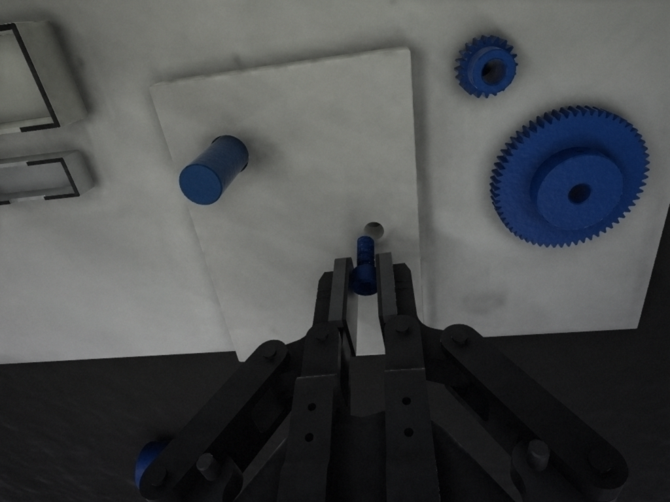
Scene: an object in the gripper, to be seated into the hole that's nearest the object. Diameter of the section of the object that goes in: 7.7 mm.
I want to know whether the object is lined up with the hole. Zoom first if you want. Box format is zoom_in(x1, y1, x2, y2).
zoom_in(310, 200, 420, 310)
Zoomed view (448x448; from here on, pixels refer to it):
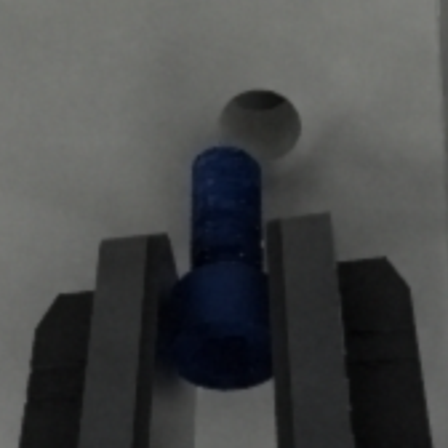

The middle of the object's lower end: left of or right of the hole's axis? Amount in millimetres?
3.7 mm left

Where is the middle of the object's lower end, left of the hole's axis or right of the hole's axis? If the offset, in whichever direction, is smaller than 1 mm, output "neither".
left

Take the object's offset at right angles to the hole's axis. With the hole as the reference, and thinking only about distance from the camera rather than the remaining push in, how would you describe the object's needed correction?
Closer to the camera

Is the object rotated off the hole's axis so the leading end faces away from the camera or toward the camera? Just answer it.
toward

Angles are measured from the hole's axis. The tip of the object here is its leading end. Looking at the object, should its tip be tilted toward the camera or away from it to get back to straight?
away
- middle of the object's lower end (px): [226, 168]
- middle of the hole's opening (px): [259, 127]
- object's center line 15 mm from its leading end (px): [226, 271]
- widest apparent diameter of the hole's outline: 81 px
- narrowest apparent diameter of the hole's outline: 71 px
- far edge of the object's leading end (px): [226, 192]
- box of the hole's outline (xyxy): [219, 91, 299, 162]
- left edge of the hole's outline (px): [218, 127]
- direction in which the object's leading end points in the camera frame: [0.04, -0.74, 0.67]
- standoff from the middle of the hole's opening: 2.3 mm
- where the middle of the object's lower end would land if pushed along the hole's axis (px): [226, 158]
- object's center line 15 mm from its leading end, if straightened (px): [224, 236]
